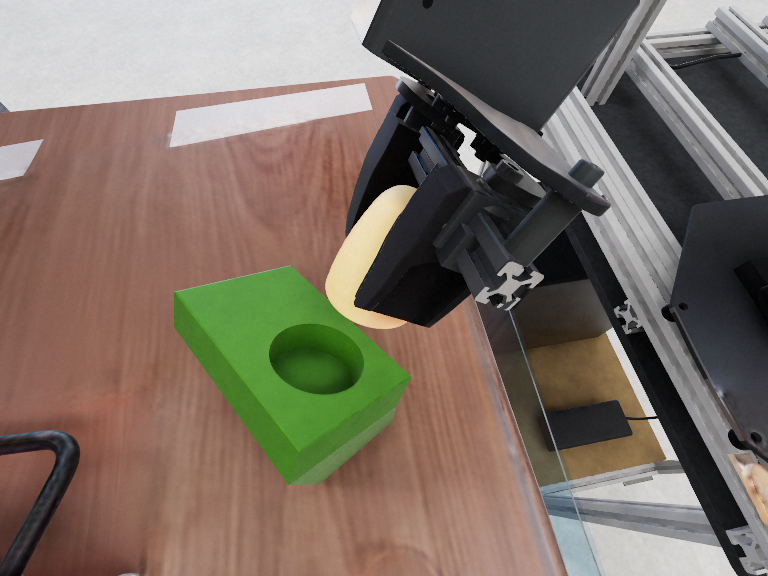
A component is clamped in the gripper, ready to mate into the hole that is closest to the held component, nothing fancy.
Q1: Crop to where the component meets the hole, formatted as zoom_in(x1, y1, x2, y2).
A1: zoom_in(200, 90, 540, 430)
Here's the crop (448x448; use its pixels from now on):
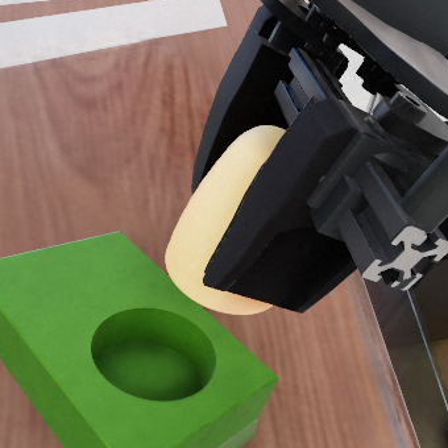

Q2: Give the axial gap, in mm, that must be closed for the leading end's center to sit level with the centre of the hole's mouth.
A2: 26.5 mm

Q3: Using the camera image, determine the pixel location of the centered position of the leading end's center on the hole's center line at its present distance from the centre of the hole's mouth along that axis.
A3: (177, 279)

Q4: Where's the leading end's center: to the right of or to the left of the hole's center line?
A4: Right

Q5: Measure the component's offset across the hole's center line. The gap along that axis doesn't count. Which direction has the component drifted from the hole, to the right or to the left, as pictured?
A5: It has drifted to the right.

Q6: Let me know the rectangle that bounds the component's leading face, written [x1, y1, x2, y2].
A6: [164, 230, 282, 316]

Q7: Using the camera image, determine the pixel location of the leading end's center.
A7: (225, 269)

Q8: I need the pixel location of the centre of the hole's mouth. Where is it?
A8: (155, 349)

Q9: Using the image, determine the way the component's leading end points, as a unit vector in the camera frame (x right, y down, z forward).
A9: [-0.30, 0.72, 0.62]

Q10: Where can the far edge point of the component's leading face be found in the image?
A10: (235, 234)

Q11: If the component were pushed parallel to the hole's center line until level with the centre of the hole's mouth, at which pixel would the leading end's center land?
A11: (201, 336)

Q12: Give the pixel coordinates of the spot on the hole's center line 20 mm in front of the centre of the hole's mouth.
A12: (171, 298)

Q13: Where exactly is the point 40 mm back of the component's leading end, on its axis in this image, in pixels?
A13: (272, 147)

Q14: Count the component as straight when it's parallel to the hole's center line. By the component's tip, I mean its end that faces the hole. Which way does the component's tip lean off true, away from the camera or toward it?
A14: Away

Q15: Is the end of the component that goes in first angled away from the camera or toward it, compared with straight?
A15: away

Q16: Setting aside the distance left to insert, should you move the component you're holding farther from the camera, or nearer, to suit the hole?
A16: Nearer

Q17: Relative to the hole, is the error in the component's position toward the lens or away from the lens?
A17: Away from the lens

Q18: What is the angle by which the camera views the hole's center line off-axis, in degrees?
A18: 45°
